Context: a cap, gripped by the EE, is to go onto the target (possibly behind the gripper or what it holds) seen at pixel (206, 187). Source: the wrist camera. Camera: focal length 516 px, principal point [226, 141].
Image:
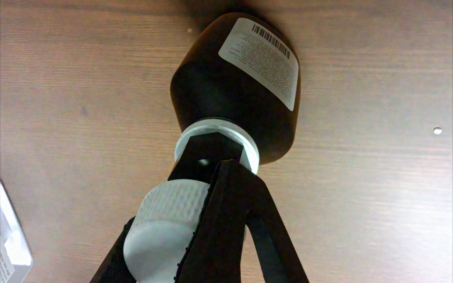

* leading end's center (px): [192, 223]
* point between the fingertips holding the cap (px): [194, 206]
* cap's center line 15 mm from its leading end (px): [179, 261]
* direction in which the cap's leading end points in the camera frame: [0.17, -0.52, 0.84]
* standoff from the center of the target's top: 0.0202 m
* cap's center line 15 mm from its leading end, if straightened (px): [178, 262]
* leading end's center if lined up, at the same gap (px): [191, 230]
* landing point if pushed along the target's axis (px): [208, 180]

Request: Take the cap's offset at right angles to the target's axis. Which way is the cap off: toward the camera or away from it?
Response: Toward the camera, 2.8 mm.

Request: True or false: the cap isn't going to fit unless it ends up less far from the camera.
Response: False
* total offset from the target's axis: 0.0028 m
